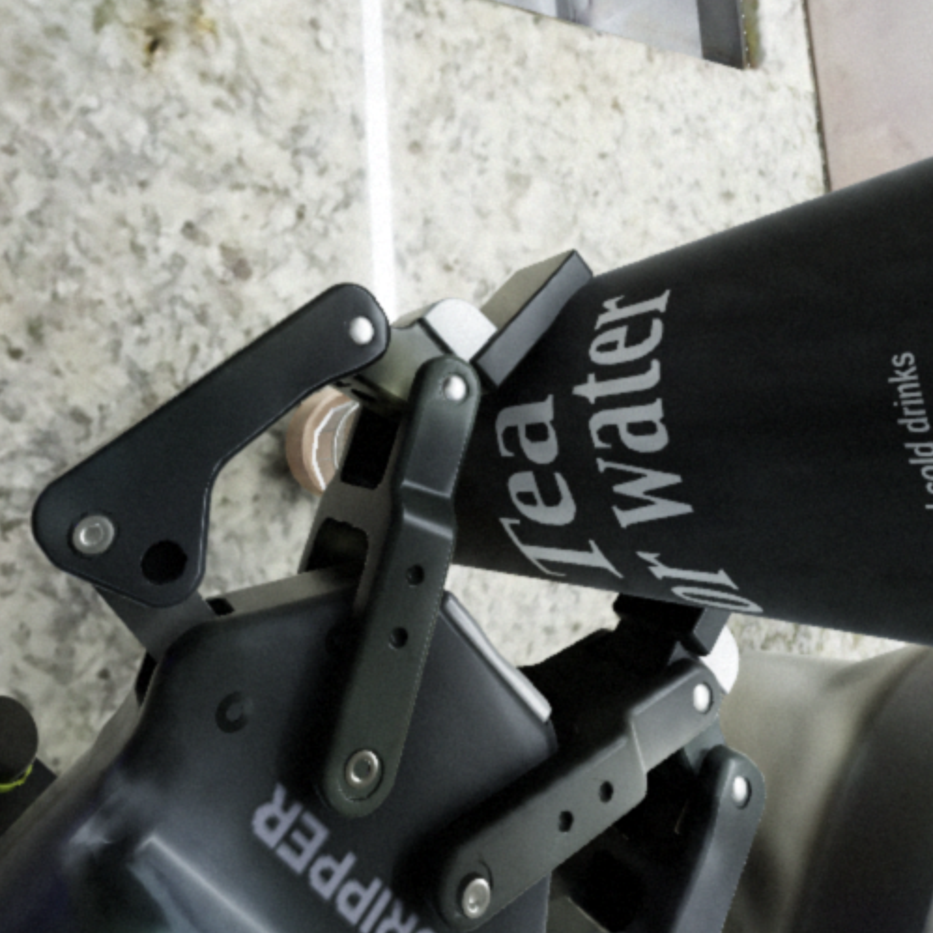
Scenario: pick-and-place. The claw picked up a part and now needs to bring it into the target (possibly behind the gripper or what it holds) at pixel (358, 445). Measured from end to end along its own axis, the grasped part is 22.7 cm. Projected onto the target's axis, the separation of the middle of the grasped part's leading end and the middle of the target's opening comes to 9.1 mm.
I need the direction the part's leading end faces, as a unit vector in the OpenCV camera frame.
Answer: [-0.50, 0.20, 0.84]

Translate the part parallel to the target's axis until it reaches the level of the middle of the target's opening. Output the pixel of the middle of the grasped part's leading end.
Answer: [351, 452]

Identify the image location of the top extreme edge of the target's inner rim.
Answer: [363, 391]

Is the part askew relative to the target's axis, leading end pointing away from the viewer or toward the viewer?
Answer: toward

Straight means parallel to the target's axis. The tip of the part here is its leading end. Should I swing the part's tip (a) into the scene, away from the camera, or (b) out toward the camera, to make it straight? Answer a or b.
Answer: a

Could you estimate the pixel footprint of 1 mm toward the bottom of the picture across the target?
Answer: 2.6

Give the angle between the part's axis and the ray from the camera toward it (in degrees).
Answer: 29

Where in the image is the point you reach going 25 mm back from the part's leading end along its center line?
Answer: [395, 450]

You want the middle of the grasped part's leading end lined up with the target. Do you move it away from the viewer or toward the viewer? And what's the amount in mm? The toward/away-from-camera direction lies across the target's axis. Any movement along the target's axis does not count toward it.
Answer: 2 mm away

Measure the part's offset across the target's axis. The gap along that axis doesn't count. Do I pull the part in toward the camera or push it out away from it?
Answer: Push it out away from the camera, 2 mm.

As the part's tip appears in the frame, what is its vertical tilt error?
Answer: Tip tilted down

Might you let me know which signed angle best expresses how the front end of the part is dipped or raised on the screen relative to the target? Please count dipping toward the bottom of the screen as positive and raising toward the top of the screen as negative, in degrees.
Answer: +6°

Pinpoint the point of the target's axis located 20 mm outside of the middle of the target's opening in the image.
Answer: [379, 447]

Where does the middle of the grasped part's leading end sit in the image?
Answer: [360, 453]
